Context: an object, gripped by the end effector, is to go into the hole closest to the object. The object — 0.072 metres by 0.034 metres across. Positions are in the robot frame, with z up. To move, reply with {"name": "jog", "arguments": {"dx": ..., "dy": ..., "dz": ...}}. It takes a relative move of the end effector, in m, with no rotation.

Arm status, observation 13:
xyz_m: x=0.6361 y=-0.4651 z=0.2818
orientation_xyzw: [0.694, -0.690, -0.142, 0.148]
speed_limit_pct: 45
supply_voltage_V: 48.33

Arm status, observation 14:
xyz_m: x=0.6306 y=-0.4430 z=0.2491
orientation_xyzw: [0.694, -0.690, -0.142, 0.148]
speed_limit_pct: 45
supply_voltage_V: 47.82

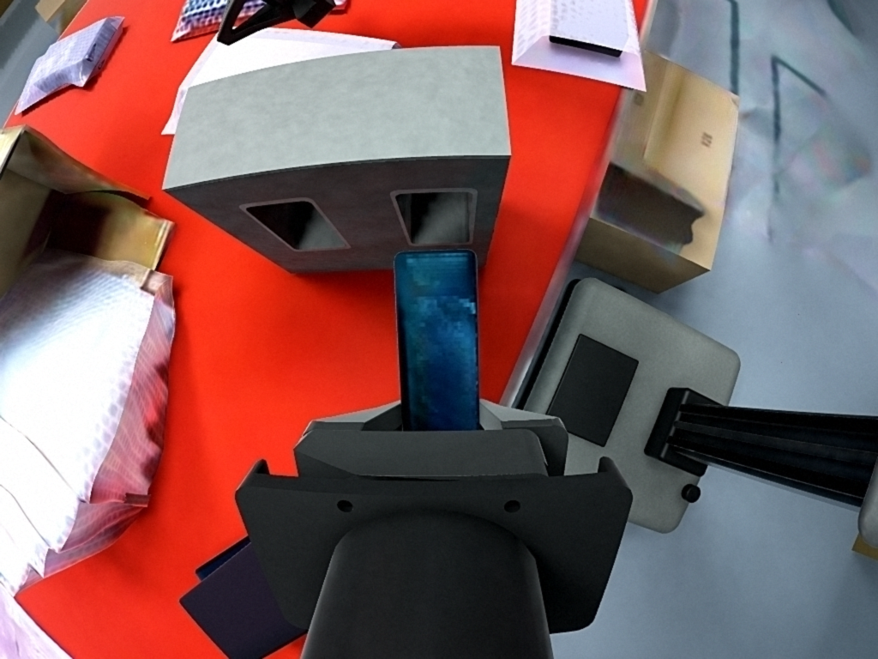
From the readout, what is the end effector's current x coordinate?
0.6306 m

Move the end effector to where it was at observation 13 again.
{"name": "jog", "arguments": {"dx": 0.0055, "dy": -0.0221, "dz": 0.0327}}
